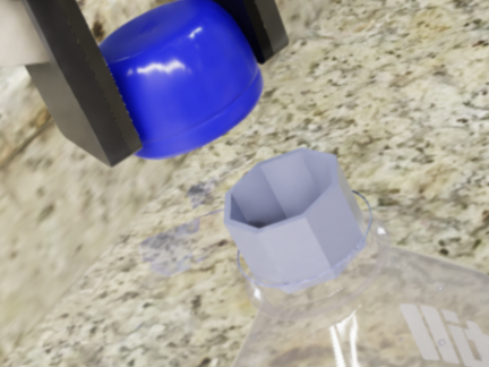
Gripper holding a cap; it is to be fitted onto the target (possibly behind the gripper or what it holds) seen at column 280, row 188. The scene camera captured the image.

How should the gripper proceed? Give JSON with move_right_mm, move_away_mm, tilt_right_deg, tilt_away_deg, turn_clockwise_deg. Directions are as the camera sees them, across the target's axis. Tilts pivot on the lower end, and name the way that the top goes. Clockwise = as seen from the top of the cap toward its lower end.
{"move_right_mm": 8.2, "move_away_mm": -12.4, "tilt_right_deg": 0, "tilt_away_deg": -4, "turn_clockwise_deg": 0}
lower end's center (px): [196, 116]
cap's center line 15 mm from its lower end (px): [162, 53]
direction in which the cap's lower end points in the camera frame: [0.37, 0.78, 0.51]
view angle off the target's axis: 58°

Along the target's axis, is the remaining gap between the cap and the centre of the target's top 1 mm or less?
no
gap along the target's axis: 16.6 mm
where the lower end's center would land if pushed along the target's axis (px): [230, 178]
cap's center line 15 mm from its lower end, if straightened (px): [163, 55]
